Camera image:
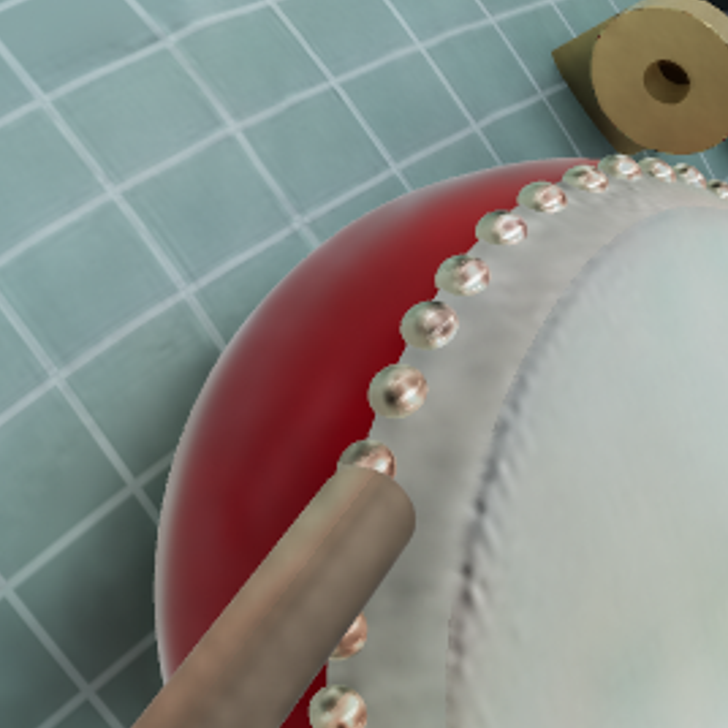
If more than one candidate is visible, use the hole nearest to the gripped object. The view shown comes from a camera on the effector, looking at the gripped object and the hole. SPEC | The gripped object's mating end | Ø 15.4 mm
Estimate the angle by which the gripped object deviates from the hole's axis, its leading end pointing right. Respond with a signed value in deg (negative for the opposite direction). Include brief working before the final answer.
Leading end at (382, 493)
30 mm back along its center line: (273, 639)
If it were straight, that would be at (277, 636)
The difference has a component of 5.2 px left
At about 7.2 px/mm, that's 5.2 / 7.2 = 0.7 mm
Its rear end leans asin(0.7 / 30) = 1° that way, so its leading end points right
Answer: +1

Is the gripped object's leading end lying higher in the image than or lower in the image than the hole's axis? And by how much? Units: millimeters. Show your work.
Leading end at (382, 493), hole at (666, 82)
Gap along the axis ≈ 239.8 mm
Pushed straight in, it lands at (665, 93)
Its miss has a component of 10.8 px toward the bottom of the picture
Scale that way ≈ 2.38 px/mm
Offset = 10.8 / 2.38 = 4.5 mm
Answer: lower, 4.5 mm
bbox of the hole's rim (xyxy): [643, 59, 690, 104]
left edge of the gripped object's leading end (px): (345, 474)
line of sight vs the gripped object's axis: 55°
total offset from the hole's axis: 4.6 mm
